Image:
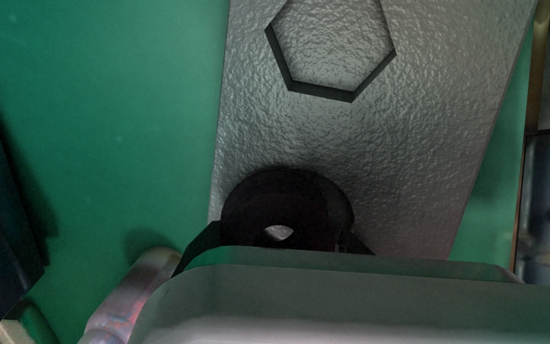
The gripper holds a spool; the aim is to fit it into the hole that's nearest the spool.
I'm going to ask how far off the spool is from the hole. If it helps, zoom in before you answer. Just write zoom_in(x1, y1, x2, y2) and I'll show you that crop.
zoom_in(170, 80, 420, 330)
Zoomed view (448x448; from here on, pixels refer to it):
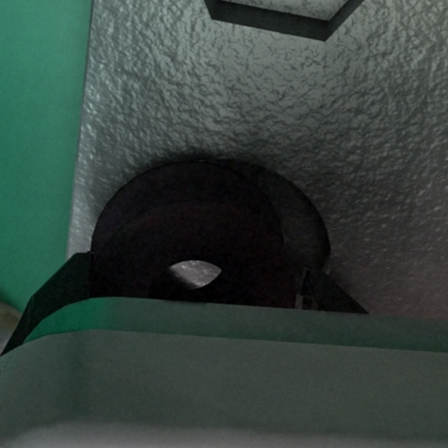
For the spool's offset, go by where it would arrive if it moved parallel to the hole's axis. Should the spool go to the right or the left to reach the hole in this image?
The right
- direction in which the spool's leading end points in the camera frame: [-0.08, -0.39, 0.92]
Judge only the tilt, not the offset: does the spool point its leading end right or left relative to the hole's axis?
left
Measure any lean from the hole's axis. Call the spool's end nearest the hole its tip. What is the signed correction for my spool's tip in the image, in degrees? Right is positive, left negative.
13°
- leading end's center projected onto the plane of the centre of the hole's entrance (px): (192, 237)
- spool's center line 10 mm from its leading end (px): (191, 281)
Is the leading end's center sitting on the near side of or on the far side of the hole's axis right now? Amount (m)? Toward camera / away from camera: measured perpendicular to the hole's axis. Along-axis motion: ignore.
0.0012 m to the near side
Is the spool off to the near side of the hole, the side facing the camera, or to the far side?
near
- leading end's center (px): (187, 252)
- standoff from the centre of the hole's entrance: 0.0052 m
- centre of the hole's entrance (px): (226, 253)
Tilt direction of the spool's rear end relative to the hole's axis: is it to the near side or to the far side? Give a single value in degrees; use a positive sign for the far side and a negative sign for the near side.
-8
